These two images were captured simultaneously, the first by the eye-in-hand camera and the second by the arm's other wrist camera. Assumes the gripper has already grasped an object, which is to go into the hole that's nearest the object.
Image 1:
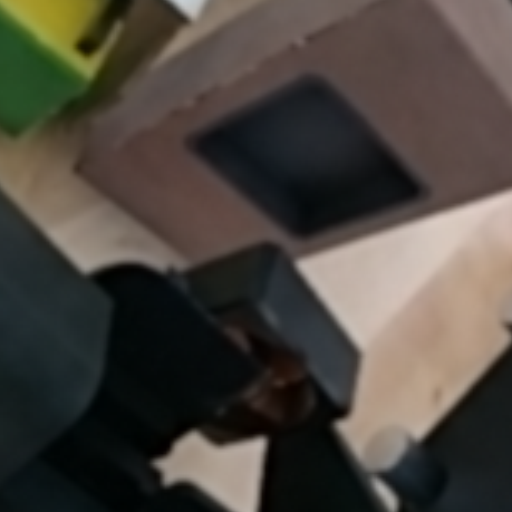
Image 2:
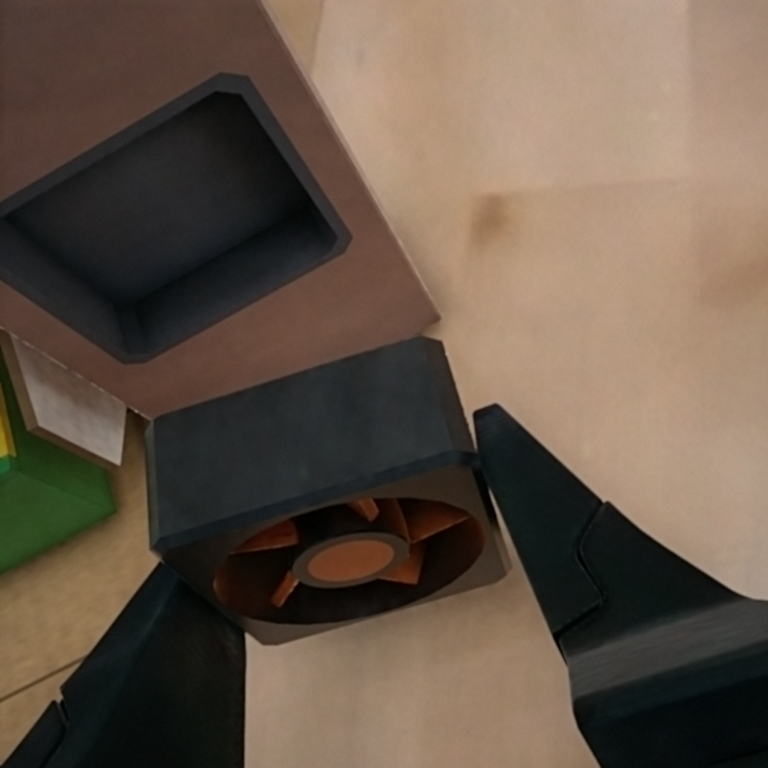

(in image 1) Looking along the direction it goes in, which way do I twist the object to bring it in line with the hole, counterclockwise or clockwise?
Twist it 7° counterclockwise.
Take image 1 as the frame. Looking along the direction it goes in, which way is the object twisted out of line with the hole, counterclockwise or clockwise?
It's twisted 7° clockwise out of line.
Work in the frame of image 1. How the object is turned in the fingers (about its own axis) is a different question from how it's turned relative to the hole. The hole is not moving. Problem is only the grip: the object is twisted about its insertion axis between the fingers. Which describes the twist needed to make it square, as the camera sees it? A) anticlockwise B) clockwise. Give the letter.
A
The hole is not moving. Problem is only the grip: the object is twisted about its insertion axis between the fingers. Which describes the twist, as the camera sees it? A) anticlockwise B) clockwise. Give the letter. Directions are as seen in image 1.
B
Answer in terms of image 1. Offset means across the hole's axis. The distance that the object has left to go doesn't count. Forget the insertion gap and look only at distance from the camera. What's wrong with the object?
Too far from the camera.
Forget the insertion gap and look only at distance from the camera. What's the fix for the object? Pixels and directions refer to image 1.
Move it toward the camera.
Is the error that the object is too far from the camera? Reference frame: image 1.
Yes
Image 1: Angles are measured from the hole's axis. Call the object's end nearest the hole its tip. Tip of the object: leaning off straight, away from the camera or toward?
Away
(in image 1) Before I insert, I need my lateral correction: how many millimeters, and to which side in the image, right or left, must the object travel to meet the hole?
2.0 mm, right
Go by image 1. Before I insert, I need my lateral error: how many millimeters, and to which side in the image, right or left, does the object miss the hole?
2.0 mm, left
